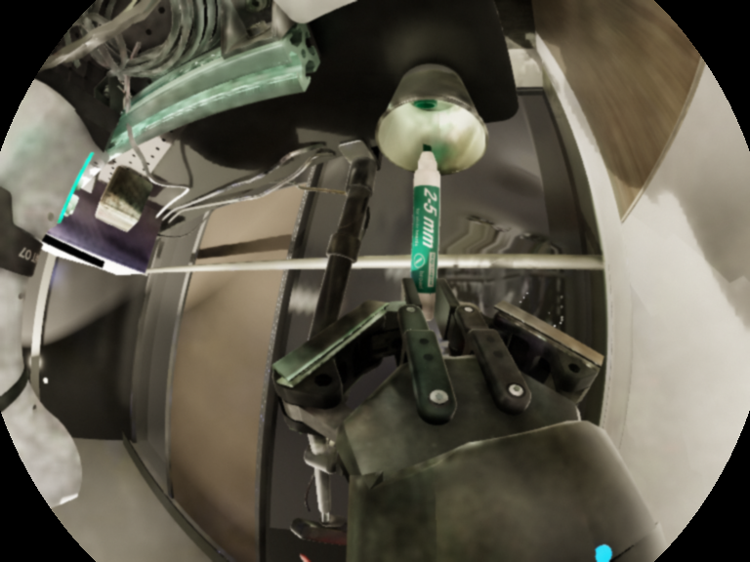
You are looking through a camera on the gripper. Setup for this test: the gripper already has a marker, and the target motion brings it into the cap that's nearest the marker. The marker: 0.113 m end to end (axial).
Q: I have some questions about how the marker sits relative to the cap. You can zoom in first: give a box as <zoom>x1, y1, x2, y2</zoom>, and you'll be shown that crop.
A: <zoom>360, 60, 500, 200</zoom>
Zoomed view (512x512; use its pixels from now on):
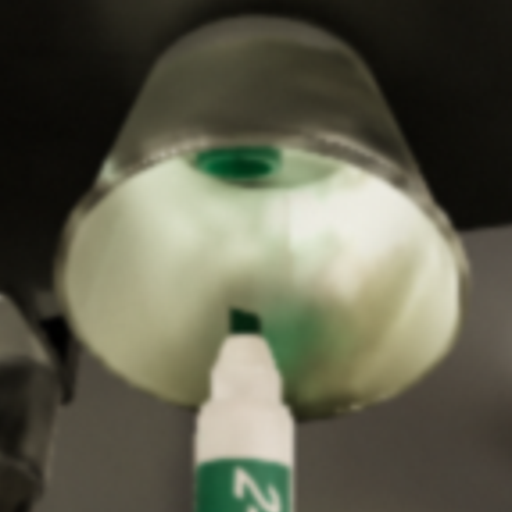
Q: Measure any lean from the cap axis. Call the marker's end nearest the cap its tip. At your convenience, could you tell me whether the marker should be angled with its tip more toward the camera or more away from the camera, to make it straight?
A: Toward
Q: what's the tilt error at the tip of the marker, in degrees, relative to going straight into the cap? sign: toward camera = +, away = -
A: -13°
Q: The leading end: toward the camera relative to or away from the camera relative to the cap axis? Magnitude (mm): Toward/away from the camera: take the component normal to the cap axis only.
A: Can't tell exactly from this view: probably between 15 mm toward and 5 mm toward. I'd look again from closer, or from another side.
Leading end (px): (242, 308)
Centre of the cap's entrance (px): (239, 168)
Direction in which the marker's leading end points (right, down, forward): [0.04, -0.99, -0.10]
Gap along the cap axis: 30 mm
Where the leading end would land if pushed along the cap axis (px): (239, 156)
